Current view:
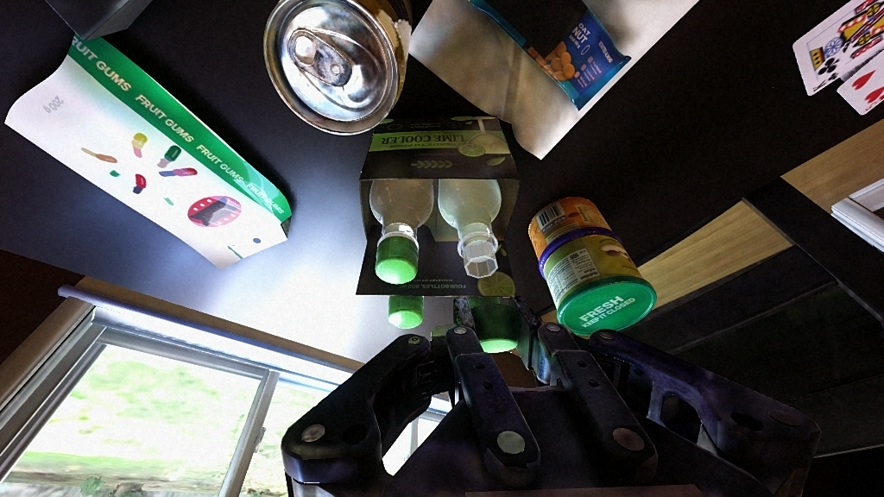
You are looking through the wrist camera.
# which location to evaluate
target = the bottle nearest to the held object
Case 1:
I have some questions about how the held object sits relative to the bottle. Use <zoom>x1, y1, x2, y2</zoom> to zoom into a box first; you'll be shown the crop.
<zoom>420, 250, 560, 390</zoom>
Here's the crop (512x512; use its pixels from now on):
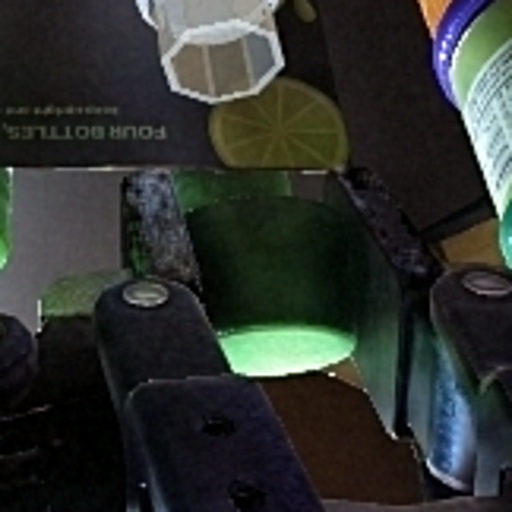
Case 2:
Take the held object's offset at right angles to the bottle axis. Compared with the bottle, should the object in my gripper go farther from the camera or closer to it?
It should go farther from the camera.
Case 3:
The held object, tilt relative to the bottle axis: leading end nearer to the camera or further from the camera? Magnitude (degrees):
12 degrees nearer
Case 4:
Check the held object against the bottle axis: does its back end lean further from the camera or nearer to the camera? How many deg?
12 degrees further
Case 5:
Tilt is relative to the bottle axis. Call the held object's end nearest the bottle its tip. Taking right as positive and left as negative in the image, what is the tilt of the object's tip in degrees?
3°
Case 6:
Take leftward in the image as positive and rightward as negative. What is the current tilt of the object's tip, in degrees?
-3°
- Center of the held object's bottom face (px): [253, 230]
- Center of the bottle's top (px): [223, 62]
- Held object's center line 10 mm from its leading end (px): [261, 299]
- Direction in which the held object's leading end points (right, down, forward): [-0.03, -0.83, 0.55]
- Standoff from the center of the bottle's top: 34.5 mm
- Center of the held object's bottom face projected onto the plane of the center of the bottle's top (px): [221, 53]
